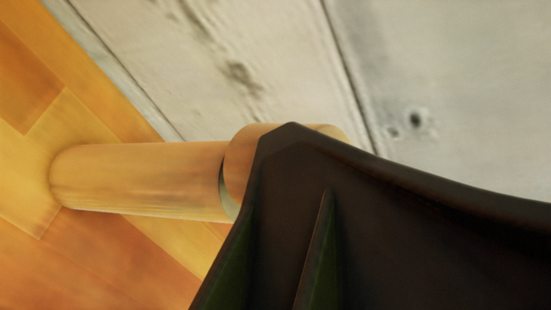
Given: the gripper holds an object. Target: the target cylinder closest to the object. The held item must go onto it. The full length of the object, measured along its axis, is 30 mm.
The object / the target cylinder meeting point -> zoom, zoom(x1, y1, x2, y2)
zoom(140, 50, 330, 240)
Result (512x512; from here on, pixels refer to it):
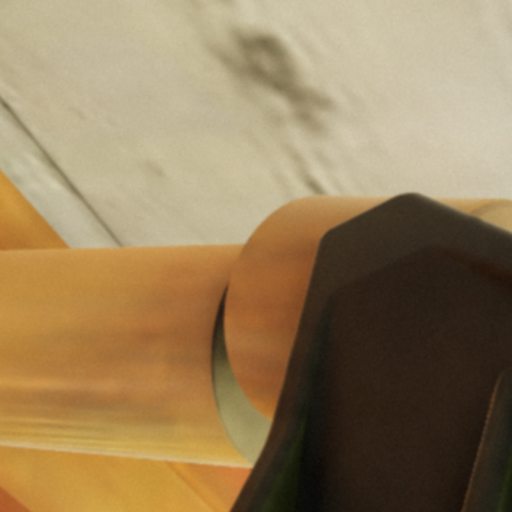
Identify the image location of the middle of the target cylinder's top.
x=281, y=355
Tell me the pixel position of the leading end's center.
x=319, y=313
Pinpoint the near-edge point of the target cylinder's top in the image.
x=212, y=356
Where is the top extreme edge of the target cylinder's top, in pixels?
x=284, y=242
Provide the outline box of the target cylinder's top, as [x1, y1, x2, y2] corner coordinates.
[213, 243, 338, 470]
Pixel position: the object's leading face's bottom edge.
x=309, y=430
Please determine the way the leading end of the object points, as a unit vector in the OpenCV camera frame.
[-0.69, -0.07, 0.72]
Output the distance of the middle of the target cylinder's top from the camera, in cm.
14.6 cm
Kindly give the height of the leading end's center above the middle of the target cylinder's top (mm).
9.4
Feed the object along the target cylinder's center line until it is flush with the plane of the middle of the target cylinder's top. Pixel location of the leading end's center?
x=256, y=312
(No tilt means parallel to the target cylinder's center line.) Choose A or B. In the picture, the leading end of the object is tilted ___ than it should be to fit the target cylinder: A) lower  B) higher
B
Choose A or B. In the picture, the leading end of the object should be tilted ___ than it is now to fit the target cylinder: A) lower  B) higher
A
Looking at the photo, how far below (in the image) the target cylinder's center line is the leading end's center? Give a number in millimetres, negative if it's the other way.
-5.5
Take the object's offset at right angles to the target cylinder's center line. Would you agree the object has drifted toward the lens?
Yes
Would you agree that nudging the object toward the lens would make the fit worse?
Yes
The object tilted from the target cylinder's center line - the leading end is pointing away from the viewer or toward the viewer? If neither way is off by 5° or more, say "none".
away
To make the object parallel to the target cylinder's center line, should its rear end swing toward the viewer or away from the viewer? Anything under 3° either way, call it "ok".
away
